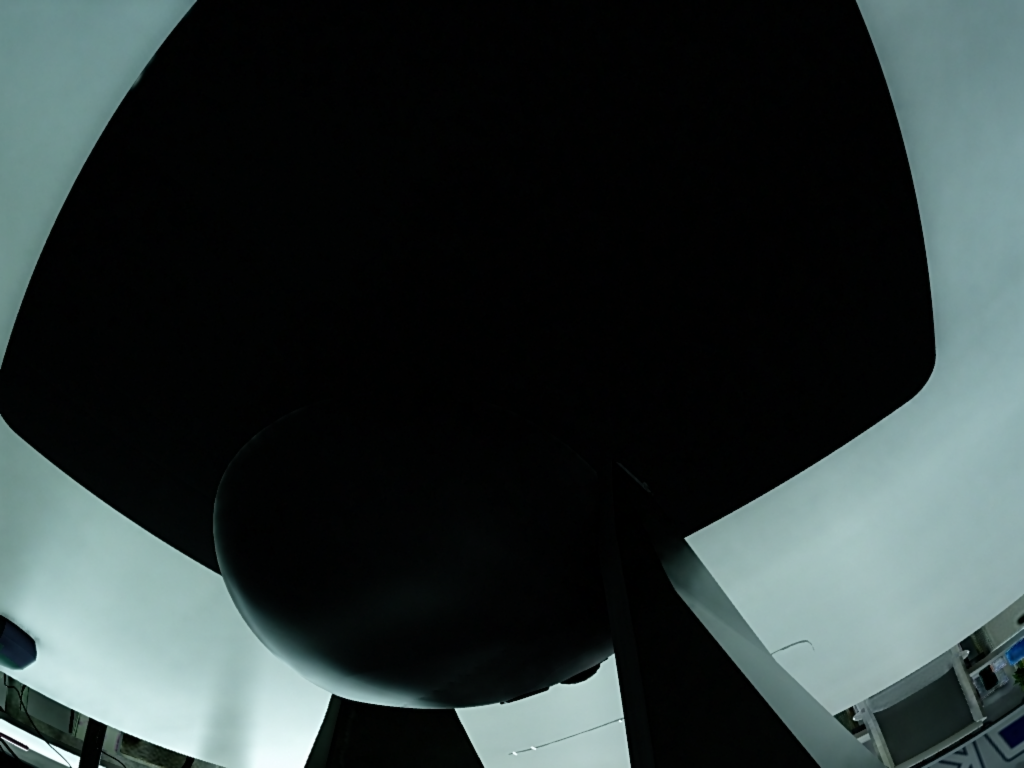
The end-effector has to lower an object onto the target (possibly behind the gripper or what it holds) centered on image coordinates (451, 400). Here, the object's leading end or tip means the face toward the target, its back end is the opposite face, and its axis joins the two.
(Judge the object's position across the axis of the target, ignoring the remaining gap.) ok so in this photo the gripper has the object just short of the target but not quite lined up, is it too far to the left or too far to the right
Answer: too far to the right

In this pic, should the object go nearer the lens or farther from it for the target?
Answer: Nearer

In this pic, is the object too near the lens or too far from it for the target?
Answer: Too far

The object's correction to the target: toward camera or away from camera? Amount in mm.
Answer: Toward camera, 5 mm.

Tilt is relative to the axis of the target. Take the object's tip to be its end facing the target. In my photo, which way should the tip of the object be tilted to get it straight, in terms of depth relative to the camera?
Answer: Away from the camera

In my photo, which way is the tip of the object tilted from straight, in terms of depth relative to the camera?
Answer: Toward the camera

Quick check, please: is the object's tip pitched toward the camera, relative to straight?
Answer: Yes

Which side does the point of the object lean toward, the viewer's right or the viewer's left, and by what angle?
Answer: The viewer's left, 6°

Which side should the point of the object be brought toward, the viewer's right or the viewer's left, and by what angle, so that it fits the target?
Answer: The viewer's right, 6°

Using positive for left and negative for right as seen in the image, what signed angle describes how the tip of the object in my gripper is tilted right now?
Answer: 6°
